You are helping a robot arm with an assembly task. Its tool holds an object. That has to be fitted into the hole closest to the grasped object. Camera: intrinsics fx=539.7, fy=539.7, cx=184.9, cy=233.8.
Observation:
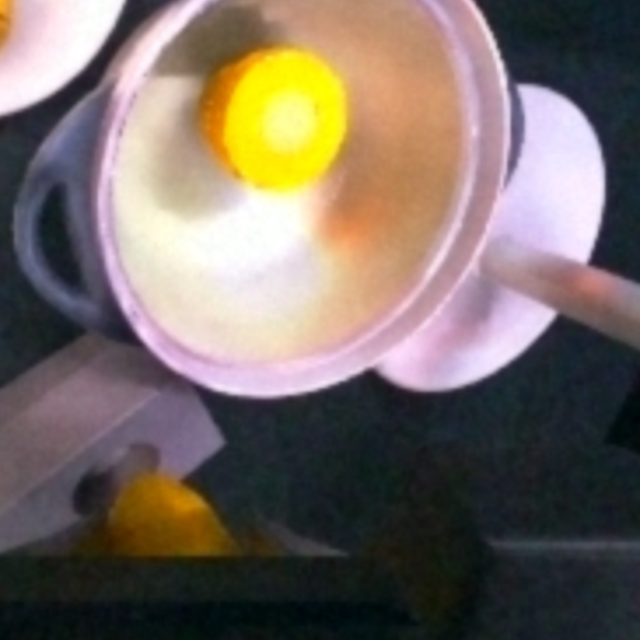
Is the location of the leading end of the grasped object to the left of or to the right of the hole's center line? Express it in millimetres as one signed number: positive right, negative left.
6
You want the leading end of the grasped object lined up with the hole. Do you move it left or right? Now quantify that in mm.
6 mm left
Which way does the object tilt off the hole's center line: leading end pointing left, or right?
Right
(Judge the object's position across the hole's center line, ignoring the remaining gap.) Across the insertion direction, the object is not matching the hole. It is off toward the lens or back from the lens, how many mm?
Toward the lens, 10 mm.
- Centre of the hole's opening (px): x=117, y=480
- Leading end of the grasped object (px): x=141, y=478
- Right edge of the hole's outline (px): x=159, y=451
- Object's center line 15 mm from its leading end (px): x=156, y=528
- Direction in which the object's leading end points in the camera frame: [-0.33, -0.56, 0.76]
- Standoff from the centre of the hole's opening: 10 mm
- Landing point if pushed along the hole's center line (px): x=126, y=452
